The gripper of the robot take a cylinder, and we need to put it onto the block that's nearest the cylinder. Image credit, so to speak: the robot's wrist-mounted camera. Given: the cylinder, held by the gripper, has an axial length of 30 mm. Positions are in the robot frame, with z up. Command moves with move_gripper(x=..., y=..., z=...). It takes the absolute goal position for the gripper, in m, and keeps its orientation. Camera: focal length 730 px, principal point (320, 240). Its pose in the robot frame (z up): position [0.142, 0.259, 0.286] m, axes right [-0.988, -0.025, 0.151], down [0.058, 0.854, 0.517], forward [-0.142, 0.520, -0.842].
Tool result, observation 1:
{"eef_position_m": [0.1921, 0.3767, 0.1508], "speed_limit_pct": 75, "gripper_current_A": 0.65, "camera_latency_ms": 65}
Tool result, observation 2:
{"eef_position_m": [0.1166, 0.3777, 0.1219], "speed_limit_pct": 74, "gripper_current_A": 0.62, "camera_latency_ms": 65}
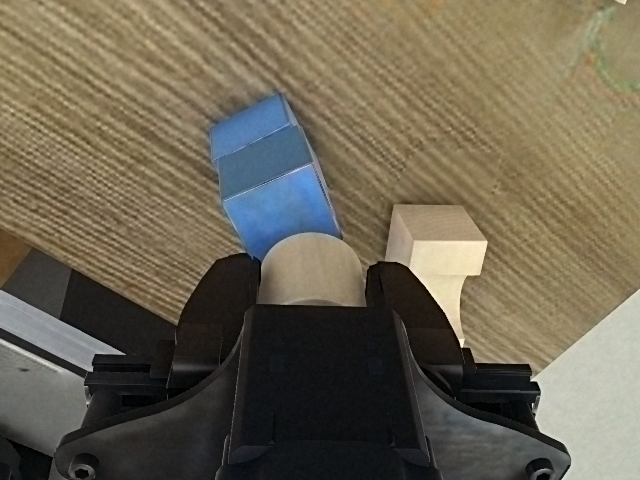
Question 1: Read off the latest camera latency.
65 ms
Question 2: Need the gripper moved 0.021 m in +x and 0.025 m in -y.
move_gripper(x=0.1376, y=0.3527, z=0.1219)
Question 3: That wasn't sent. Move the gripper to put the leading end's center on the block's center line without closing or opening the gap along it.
move_gripper(x=0.1224, y=0.3691, z=0.1219)
